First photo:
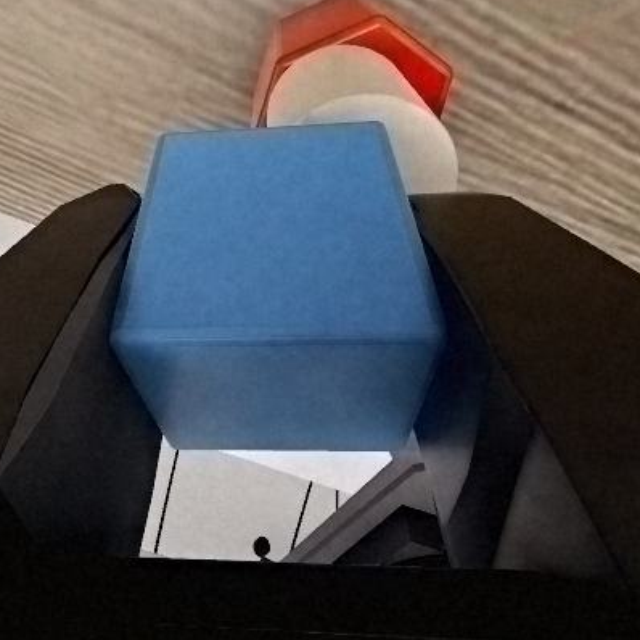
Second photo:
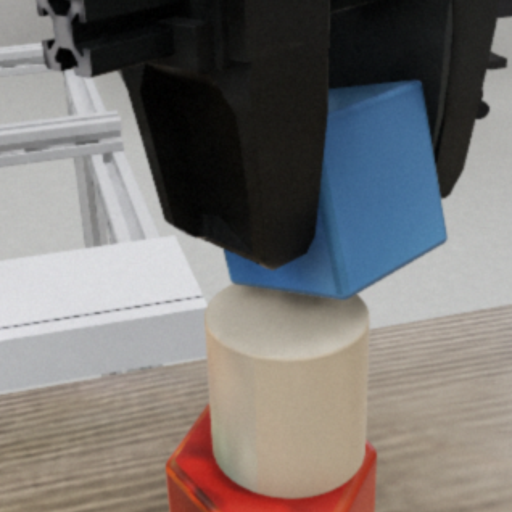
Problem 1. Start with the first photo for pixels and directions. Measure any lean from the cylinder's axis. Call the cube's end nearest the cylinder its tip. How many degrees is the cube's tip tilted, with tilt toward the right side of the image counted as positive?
2°

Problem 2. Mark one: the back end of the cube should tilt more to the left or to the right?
right

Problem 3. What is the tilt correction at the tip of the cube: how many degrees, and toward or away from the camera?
14° away from the camera

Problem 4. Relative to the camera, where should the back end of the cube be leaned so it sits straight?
Toward the camera

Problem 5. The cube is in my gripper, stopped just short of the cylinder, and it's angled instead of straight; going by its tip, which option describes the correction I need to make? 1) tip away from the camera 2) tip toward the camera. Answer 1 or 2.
1

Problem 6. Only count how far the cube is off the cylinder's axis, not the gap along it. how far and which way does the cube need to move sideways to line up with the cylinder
13 mm right

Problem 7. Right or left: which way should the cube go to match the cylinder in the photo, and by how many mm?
Right, 13 mm
